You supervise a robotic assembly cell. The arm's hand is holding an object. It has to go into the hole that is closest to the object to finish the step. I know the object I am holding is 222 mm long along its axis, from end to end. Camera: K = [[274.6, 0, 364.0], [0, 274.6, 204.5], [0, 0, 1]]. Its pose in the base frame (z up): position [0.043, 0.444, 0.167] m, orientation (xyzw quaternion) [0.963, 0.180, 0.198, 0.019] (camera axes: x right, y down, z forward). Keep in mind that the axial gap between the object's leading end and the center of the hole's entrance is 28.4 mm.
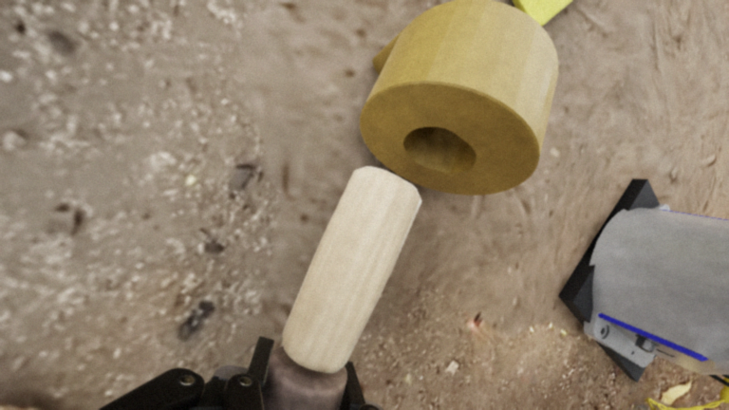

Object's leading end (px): (388, 177)
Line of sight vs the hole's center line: 56.6°
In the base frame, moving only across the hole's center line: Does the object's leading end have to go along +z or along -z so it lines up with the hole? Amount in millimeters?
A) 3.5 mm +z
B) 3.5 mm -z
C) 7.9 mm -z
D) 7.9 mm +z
A
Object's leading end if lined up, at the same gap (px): (422, 196)
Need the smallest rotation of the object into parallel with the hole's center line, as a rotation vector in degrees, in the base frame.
[-12, 0, -7]
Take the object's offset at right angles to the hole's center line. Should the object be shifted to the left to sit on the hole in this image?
No
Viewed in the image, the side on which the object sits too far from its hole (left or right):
Left
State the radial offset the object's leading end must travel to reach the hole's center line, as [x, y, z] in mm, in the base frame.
[20.2, -2.3, 3.5]
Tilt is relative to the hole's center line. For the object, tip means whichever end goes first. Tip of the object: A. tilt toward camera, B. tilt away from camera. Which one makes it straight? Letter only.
B
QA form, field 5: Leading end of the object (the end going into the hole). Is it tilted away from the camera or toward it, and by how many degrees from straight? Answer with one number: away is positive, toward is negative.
-14.0°
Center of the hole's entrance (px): (438, 152)
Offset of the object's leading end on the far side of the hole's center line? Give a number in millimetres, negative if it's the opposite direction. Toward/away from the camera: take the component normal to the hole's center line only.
-7.2
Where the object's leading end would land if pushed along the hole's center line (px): (407, 132)
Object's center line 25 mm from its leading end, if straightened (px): (369, 221)
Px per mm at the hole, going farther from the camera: 1.0
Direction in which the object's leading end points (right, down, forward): [0.37, -0.93, 0.07]
